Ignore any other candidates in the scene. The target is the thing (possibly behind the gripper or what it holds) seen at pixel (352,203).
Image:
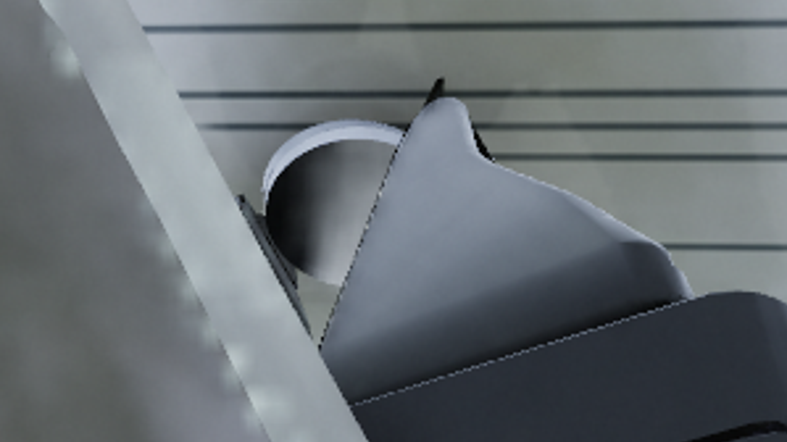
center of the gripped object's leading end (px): x=358, y=198
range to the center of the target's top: 15.2 cm
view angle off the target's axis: 41°
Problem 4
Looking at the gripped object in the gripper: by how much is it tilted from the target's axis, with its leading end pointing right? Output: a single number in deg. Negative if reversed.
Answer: 0
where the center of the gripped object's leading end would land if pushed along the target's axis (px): x=358, y=186
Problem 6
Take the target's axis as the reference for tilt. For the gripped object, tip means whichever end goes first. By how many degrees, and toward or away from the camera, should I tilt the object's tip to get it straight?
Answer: 5 degrees, toward the camera.
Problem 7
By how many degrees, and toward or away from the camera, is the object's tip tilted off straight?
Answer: 5 degrees, away from the camera.
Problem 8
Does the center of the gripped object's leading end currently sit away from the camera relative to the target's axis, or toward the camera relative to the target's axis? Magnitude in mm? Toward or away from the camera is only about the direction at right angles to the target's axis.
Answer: toward, 2.4 mm
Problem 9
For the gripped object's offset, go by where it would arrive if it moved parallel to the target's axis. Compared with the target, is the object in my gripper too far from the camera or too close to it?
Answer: It's too close to the camera.
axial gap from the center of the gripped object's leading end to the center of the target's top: 2.0 mm
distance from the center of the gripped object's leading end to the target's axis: 2.5 mm
